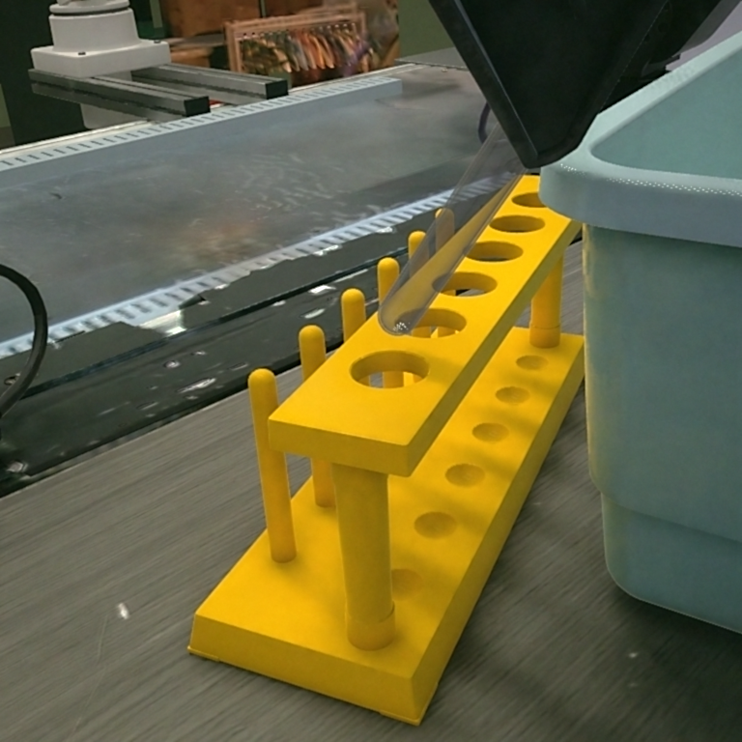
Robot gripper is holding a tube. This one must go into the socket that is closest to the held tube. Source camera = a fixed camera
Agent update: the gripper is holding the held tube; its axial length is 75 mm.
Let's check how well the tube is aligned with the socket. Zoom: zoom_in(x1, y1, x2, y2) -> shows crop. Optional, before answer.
zoom_in(260, 210, 490, 440)
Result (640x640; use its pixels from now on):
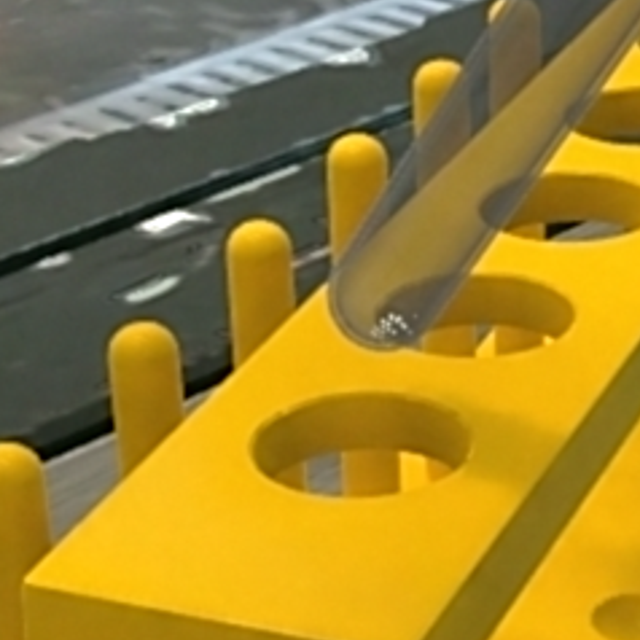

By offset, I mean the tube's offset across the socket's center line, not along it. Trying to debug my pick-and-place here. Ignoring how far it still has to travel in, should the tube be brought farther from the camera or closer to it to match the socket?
Closer

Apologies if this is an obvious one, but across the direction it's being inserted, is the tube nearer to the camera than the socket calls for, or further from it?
further

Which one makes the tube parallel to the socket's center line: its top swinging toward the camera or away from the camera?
Away

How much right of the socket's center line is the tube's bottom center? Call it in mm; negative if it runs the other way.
0.3

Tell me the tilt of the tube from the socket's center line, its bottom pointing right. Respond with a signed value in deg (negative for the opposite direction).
-28

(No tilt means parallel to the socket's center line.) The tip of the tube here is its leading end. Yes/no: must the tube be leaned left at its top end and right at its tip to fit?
yes

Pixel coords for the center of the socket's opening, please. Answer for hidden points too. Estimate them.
(361, 442)

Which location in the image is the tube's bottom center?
(359, 330)

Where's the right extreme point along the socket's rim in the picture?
(471, 437)

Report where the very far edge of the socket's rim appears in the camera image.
(359, 393)

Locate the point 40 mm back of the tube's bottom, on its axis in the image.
(551, 47)

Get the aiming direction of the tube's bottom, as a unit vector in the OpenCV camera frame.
[-0.42, 0.61, 0.68]

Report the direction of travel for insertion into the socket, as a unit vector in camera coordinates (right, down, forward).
[0.05, 0.88, 0.47]

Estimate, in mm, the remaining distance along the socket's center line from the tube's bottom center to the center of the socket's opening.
7.3 mm

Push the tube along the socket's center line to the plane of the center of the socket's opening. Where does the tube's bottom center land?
(362, 395)

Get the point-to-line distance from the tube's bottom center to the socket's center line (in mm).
10.3 mm
